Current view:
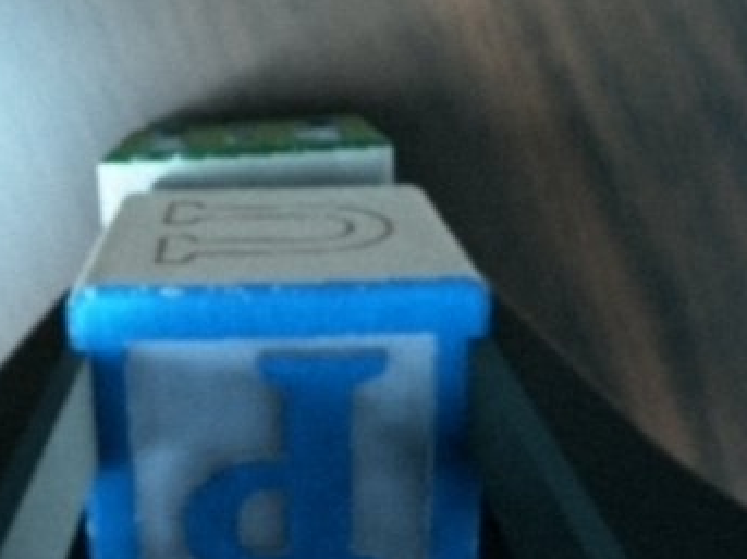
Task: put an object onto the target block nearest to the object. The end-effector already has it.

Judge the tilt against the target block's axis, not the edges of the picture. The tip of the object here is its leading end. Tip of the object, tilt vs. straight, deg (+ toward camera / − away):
4°
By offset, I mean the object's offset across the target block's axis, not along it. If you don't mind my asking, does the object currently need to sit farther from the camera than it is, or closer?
closer
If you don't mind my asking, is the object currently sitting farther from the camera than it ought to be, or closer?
farther
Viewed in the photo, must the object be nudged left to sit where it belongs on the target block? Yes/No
Yes
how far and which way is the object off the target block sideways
1.8 mm right
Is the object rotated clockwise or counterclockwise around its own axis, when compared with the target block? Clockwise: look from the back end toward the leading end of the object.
Clockwise
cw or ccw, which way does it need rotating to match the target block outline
ccw
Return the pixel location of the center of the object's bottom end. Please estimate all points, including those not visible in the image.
[274, 331]
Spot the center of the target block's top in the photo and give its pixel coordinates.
[254, 293]
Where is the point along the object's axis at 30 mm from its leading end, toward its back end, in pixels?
[282, 473]
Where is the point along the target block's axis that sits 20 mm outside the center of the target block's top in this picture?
[255, 352]
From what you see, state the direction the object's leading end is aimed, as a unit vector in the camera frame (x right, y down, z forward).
[-0.04, -0.11, 0.99]
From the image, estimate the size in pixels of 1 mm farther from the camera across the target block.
9.3
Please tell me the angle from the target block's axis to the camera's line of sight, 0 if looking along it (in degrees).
15 degrees
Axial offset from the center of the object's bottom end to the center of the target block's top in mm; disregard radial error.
Unclear from nearly end-on: probably 0 to 6 mm. A look from the side would help.
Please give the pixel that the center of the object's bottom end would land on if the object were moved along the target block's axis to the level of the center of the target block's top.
[273, 323]
